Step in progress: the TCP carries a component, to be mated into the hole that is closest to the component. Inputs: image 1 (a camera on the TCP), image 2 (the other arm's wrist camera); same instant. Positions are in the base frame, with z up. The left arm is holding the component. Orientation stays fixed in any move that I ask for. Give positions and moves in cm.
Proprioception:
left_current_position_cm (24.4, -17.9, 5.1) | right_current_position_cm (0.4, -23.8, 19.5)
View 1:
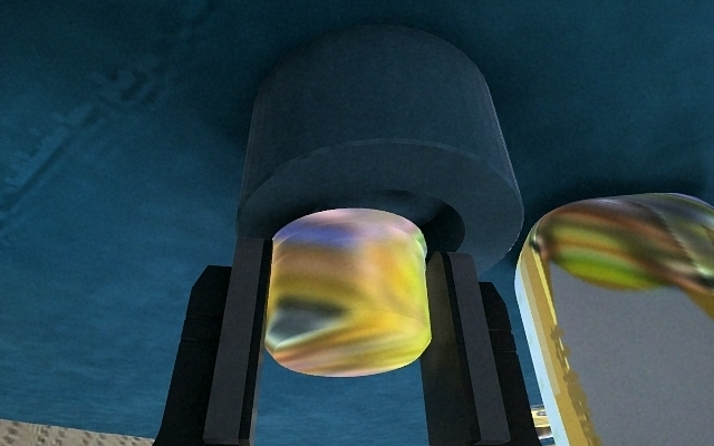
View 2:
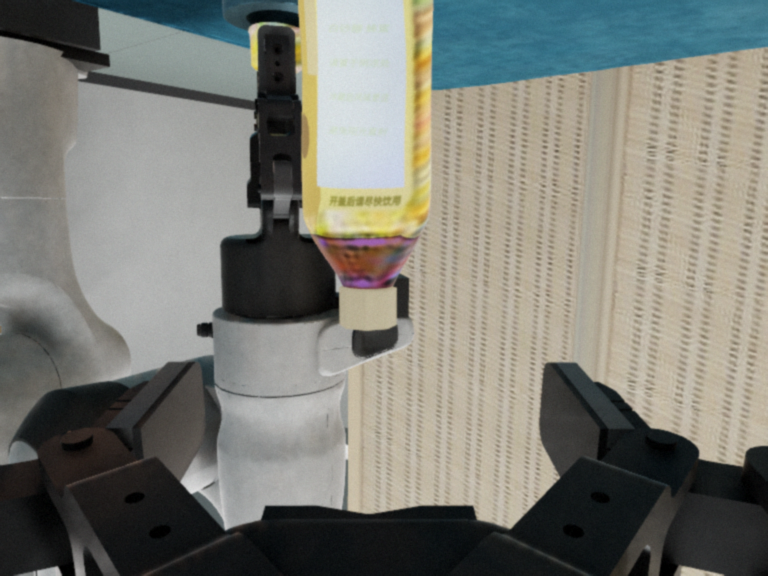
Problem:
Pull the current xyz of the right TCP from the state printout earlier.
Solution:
(0.4, -23.8, 19.5)
